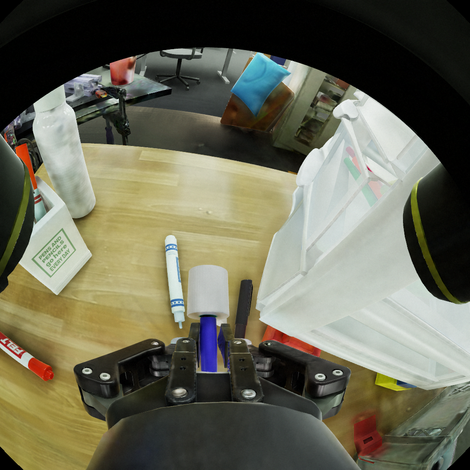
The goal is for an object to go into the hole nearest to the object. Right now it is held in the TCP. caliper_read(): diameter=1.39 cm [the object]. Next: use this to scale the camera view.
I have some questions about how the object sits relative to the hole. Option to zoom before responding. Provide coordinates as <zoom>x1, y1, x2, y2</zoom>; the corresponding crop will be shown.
<zoom>160, 310, 260, 410</zoom>
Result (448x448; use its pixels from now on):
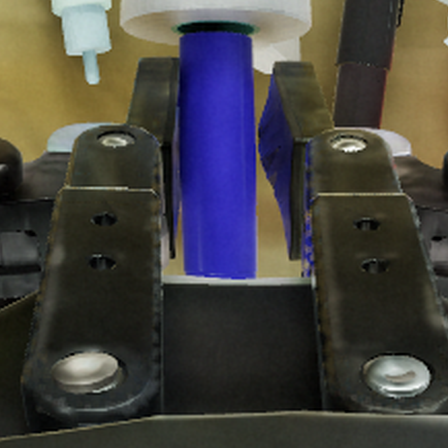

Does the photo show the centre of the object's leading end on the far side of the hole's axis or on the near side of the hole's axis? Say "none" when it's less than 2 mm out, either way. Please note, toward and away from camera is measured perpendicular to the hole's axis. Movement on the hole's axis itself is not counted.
Near side

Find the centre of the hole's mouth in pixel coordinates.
(215, 29)

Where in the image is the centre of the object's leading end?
(215, 38)

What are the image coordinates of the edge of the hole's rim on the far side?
(215, 37)

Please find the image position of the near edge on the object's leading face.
(215, 31)

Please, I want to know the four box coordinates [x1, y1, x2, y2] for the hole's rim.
[176, 21, 254, 37]

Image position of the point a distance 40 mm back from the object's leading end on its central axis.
(219, 249)

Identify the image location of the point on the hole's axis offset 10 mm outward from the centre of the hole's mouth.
(216, 80)

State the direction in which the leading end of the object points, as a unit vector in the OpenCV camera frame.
[-0.05, -0.83, 0.55]

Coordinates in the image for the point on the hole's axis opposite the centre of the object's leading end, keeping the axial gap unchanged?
(215, 42)

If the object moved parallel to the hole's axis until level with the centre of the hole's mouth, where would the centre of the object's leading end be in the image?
(215, 26)

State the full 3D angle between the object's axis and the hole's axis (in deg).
0.2 degrees
